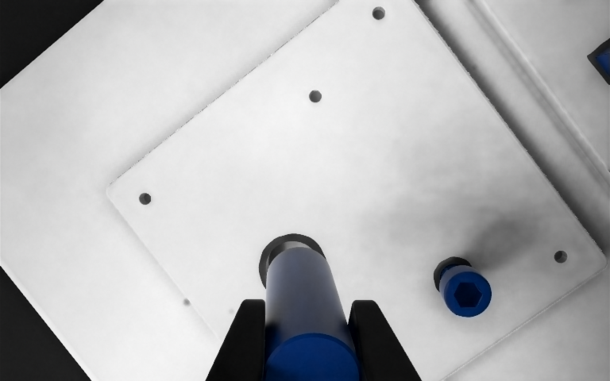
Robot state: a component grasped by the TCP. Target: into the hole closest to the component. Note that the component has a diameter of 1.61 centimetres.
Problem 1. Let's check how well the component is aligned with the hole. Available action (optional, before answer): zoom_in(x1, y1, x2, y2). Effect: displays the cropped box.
zoom_in(150, 91, 440, 381)
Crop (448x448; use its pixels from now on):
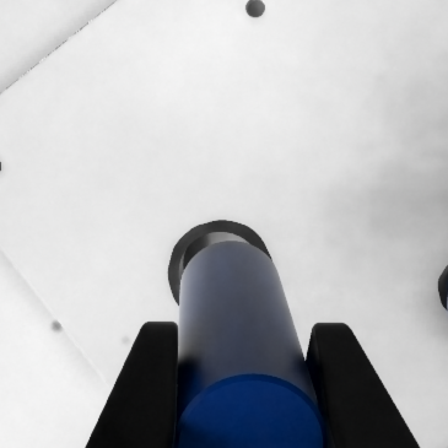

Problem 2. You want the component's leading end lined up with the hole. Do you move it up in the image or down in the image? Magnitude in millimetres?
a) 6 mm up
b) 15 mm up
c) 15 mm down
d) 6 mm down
d

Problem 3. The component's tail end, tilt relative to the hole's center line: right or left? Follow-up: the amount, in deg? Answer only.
Right, 7.1 deg

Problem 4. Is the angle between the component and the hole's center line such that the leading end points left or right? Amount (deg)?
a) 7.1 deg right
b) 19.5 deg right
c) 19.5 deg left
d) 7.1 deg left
d

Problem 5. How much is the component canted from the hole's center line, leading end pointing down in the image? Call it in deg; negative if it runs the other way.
-5.1

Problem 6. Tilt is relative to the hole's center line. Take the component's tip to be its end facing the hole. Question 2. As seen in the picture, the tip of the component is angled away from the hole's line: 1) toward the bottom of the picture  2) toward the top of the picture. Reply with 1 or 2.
2

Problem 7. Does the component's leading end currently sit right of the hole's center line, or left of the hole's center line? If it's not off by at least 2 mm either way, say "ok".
Right

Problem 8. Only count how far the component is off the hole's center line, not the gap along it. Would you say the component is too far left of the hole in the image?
No

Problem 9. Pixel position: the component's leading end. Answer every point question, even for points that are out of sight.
[230, 288]

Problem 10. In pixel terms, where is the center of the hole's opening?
[220, 273]

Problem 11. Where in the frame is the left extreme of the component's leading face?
[180, 289]

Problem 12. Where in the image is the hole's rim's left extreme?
[178, 273]

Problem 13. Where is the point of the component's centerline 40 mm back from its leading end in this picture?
[245, 406]

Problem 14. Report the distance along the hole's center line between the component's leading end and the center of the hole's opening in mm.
Can't tell exactly when looking along the axis: roughly 31 to 49 mm. A side view would settle it.

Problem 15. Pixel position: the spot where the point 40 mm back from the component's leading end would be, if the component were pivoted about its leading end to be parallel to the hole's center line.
[202, 376]

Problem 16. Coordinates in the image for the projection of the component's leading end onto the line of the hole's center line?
[201, 322]

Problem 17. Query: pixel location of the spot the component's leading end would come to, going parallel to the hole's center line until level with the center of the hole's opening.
[244, 245]

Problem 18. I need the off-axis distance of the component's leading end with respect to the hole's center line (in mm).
7 mm
